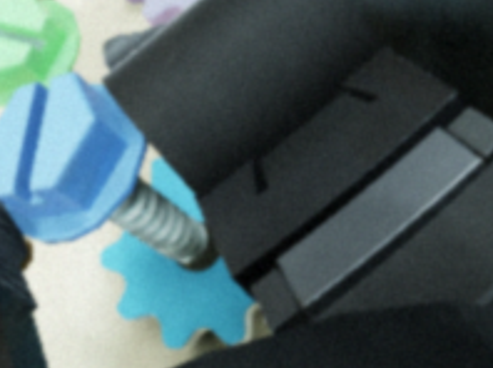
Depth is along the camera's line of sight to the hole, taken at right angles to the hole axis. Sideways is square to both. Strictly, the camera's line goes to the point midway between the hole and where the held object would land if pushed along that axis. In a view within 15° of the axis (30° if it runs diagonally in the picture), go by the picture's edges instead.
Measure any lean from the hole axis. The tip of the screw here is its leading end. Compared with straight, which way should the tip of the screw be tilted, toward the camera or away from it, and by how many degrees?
Away from the camera, 15.2°

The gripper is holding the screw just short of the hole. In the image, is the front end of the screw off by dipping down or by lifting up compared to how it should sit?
down
